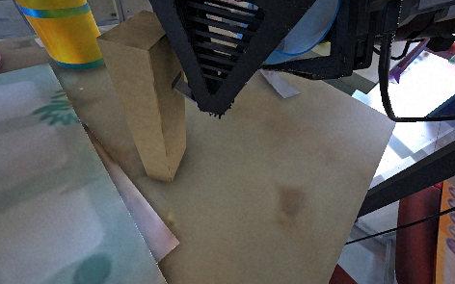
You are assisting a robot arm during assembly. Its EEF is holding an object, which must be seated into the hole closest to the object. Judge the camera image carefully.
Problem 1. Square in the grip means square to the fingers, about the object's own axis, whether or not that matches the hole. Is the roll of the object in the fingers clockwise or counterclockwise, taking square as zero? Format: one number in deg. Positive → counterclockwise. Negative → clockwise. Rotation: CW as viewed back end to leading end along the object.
2
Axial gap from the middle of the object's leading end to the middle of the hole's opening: 2 mm
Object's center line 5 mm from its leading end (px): [184, 88]
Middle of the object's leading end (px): [177, 84]
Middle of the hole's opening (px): [176, 79]
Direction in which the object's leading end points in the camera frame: [-0.82, -0.49, -0.30]
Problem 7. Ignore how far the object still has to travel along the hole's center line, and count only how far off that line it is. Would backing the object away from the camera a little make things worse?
No
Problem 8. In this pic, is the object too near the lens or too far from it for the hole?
Too near
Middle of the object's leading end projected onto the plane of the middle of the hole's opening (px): [173, 83]
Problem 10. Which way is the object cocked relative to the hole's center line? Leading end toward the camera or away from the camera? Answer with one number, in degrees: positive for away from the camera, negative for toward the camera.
-11
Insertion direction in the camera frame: [-0.97, -0.23, -0.01]
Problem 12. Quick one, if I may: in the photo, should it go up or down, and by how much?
Up, 2 mm
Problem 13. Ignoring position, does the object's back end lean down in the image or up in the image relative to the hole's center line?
Down
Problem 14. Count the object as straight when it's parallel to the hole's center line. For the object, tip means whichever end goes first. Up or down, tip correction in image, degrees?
Down 21°
